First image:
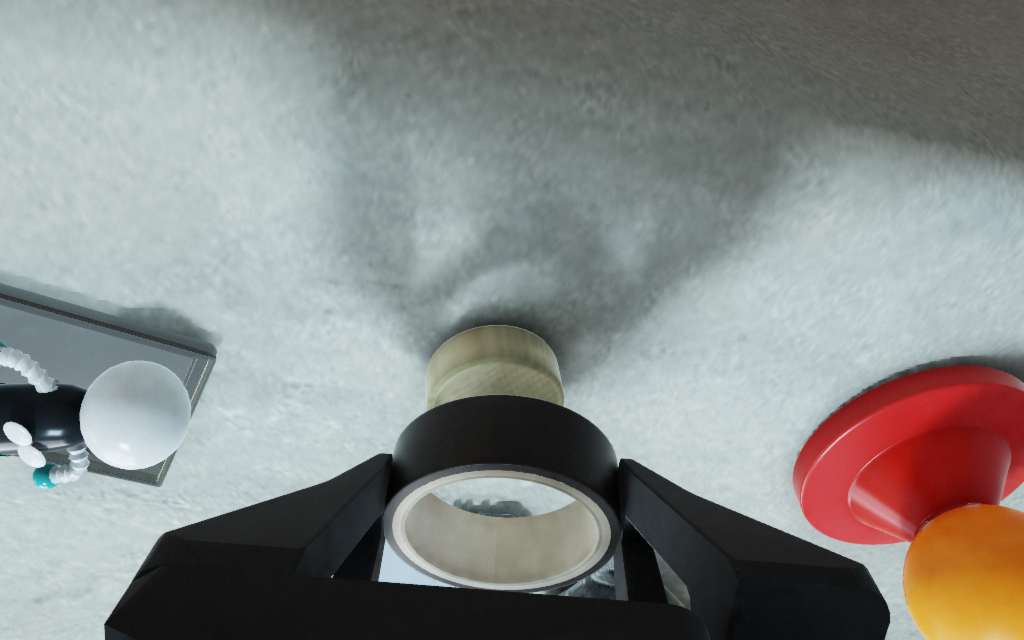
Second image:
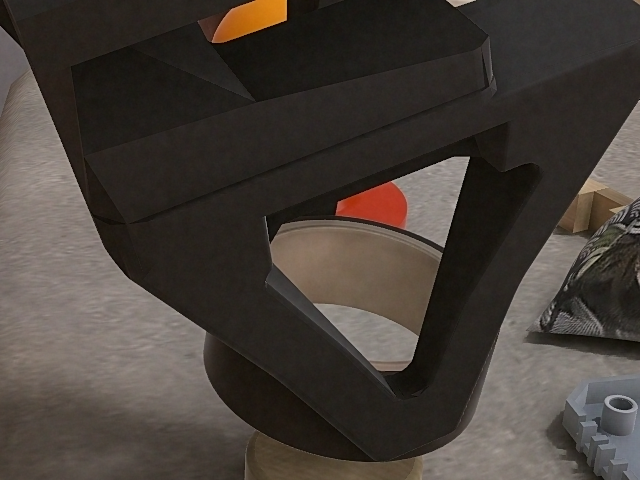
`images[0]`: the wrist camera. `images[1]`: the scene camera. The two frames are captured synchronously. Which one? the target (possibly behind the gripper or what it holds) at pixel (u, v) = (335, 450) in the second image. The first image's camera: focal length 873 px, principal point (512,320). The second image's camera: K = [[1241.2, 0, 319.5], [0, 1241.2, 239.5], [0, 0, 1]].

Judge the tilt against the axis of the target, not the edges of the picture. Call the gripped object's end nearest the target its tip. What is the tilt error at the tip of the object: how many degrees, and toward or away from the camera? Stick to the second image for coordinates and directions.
6° away from the camera

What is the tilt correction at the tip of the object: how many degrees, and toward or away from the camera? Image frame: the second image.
6° toward the camera

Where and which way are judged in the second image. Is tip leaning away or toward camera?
away

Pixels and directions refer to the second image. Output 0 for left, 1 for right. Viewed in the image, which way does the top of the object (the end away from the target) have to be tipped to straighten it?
0
